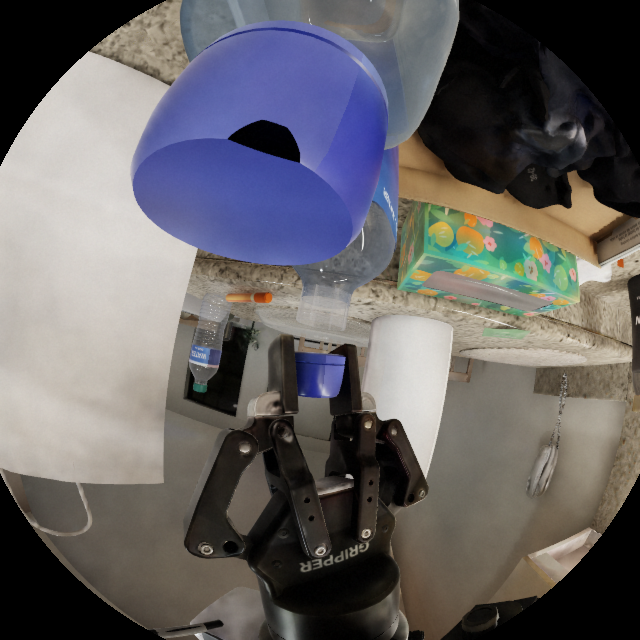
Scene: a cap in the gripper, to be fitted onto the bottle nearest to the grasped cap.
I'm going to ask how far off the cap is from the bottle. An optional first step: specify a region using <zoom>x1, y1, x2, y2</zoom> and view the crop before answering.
<zoom>270, 290, 400, 420</zoom>
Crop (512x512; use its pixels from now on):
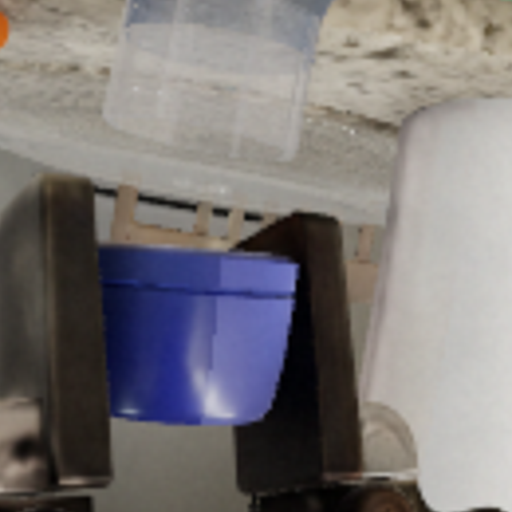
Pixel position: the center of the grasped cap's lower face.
(179, 250)
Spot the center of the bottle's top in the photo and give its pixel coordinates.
(200, 138)
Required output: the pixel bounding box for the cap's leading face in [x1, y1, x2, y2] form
[61, 239, 297, 258]
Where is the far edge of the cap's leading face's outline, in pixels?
(178, 253)
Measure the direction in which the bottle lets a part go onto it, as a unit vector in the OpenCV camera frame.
[0.19, -0.97, 0.15]
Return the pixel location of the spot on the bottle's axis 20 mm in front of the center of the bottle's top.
(170, 293)
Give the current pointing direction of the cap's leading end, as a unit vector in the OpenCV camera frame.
[0.07, -0.98, 0.17]
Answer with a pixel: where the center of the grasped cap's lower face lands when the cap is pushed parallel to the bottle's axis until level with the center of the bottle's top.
(199, 146)
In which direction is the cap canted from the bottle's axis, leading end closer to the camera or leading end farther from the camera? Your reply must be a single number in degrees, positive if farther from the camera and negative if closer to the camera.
1
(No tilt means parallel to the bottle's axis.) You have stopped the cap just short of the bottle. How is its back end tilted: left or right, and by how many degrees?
Right, 7°
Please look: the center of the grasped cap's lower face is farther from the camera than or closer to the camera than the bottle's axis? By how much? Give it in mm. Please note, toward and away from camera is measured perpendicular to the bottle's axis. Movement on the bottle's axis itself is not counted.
Can't tell exactly from this view: probably between 5 mm farther and 21 mm farther. I'd look again from closer, or from another side.
